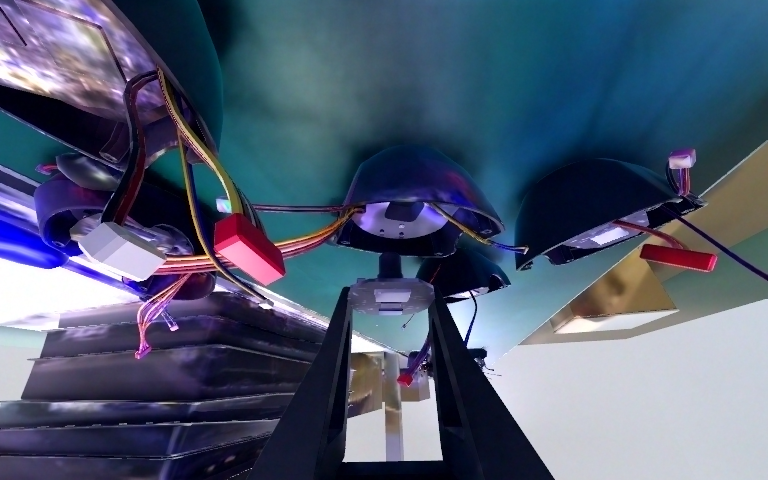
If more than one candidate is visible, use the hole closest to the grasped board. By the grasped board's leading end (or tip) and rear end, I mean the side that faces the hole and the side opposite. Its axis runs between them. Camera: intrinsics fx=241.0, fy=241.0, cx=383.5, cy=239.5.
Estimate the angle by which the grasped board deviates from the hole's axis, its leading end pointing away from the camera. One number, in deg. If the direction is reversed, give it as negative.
-3

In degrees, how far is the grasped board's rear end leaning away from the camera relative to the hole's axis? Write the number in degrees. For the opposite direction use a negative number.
3

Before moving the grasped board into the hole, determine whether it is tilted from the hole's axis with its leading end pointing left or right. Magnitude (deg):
Right, 1 degree

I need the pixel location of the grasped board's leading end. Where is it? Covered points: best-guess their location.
(389, 255)

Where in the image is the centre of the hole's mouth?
(403, 210)

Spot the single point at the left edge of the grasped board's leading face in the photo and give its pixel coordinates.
(378, 256)

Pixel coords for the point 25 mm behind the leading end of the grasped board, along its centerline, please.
(390, 302)

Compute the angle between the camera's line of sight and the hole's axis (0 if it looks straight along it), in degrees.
52 degrees

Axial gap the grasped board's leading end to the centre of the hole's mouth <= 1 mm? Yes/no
No

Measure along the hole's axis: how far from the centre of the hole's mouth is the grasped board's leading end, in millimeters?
30.1 mm

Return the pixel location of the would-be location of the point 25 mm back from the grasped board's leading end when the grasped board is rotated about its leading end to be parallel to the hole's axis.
(391, 301)

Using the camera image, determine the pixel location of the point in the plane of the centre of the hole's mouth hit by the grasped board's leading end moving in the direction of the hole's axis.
(388, 211)
